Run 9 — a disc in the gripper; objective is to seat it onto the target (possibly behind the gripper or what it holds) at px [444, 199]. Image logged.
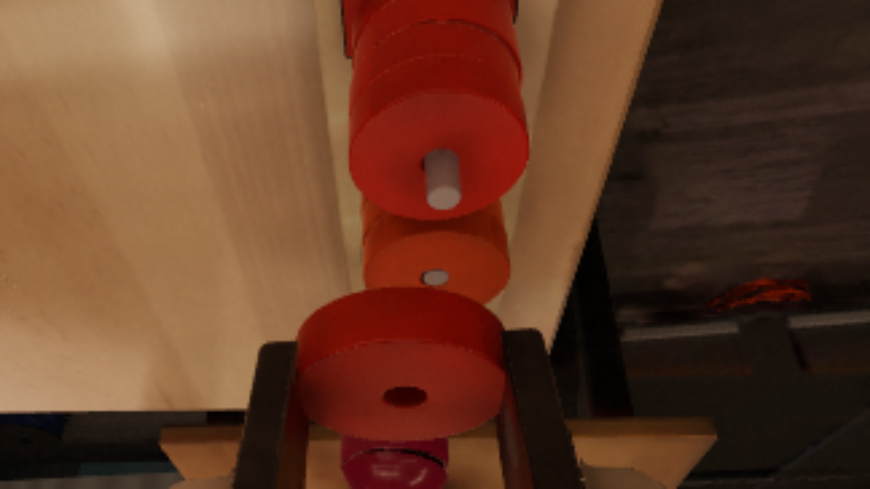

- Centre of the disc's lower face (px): (399, 346)
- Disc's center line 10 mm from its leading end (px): (400, 396)
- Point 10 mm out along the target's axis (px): (446, 239)
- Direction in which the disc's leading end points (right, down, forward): [0.03, -0.86, 0.51]
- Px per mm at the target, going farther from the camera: 3.4

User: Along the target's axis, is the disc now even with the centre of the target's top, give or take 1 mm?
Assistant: No
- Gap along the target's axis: 33.8 mm
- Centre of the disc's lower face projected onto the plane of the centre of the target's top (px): (396, 200)
